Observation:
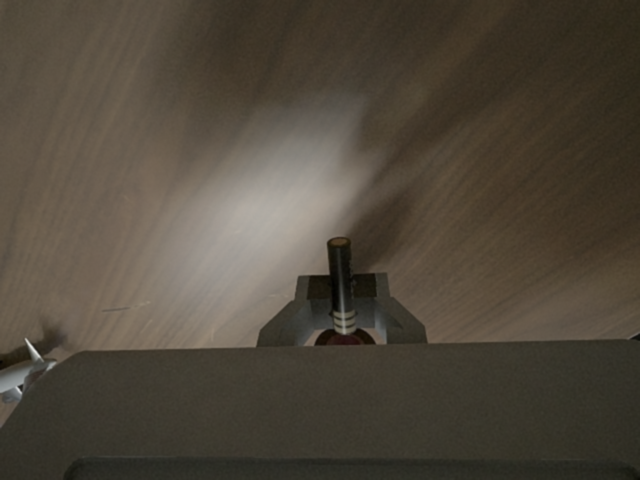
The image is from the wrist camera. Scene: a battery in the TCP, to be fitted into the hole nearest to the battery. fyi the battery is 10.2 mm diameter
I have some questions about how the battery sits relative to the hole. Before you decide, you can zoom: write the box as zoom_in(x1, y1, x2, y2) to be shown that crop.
zoom_in(260, 240, 410, 390)
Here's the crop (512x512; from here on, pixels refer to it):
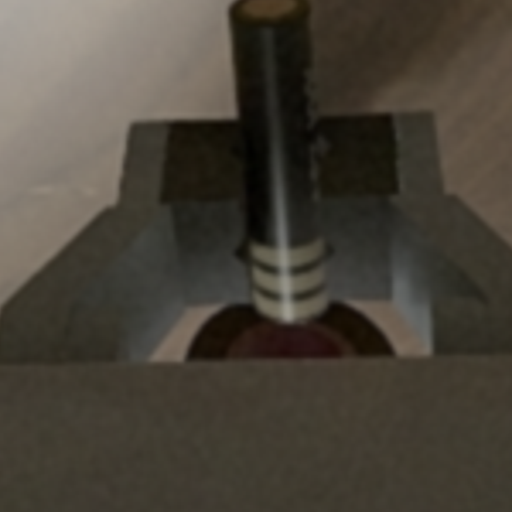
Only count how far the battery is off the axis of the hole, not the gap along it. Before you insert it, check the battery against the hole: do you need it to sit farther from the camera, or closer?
Closer
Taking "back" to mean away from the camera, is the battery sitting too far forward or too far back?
too far back
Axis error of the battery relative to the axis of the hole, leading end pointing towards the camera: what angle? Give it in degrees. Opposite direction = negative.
+9
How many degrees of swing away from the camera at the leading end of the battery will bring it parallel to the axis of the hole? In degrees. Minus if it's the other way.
+9
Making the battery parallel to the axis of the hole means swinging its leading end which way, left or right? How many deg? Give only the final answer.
7° left
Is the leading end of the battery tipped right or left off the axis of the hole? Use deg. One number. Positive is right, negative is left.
+7
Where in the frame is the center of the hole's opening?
[293, 368]
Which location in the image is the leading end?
[293, 307]
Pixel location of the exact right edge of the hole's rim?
[348, 373]
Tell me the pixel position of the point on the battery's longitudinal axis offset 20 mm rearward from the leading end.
[283, 179]
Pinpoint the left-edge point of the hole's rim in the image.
[237, 364]
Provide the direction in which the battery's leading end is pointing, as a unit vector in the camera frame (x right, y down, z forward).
[0.09, 0.90, 0.42]
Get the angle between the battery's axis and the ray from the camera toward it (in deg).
53
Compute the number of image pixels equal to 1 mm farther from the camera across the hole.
5.8
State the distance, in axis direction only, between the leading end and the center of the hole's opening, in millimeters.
8
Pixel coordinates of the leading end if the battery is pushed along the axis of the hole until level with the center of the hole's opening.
[290, 348]
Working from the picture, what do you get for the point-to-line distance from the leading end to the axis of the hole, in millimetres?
4
